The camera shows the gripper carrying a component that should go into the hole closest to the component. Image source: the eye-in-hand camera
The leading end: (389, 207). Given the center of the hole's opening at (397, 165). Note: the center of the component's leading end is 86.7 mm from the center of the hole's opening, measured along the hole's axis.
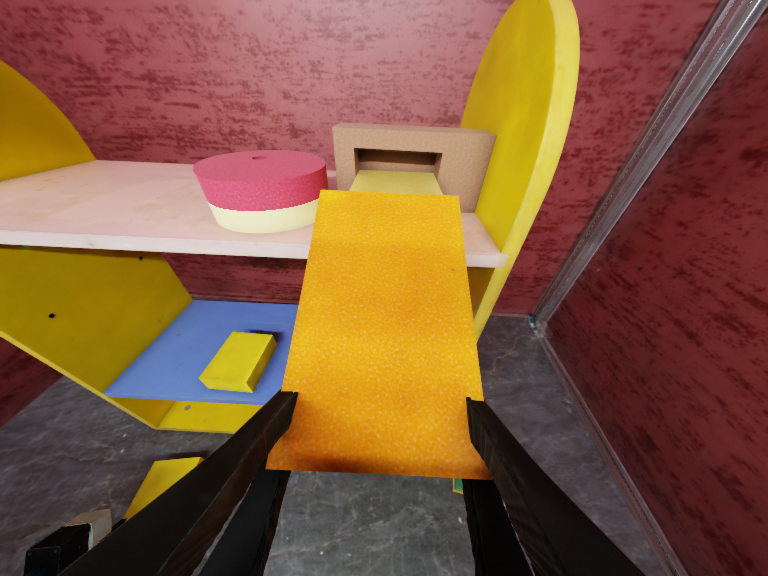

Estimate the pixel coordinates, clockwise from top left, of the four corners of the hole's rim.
(354, 147), (442, 152), (437, 181), (355, 177)

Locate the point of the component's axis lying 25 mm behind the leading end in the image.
(387, 245)

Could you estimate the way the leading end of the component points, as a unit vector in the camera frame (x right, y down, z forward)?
[0.04, -0.91, 0.40]

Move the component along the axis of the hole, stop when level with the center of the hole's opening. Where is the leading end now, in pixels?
(390, 168)

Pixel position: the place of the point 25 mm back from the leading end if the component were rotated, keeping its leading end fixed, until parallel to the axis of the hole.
(388, 227)

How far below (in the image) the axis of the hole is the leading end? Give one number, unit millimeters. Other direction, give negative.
2.1

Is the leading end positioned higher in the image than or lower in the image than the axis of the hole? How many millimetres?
2.1 mm lower

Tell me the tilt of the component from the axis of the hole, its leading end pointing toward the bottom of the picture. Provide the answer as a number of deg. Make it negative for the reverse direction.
-26

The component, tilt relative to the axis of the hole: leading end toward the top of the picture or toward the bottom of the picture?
up

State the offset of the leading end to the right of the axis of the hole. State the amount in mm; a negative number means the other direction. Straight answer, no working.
-5.7

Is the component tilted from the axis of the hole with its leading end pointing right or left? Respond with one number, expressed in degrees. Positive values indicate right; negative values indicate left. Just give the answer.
1
